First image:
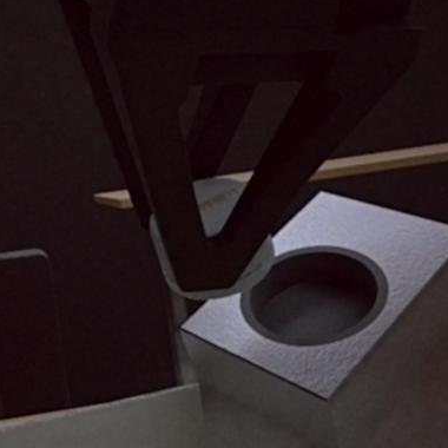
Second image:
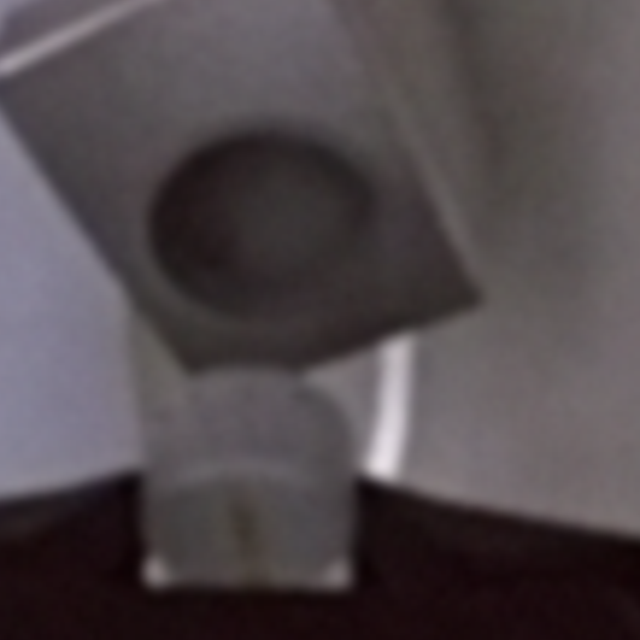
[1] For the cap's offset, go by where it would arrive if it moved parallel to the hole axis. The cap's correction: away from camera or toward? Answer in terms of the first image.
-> Away from the camera.
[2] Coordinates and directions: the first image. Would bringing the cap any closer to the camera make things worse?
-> Yes
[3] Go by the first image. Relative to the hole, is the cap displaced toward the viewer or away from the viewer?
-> Toward the viewer
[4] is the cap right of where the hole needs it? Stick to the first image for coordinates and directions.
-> no
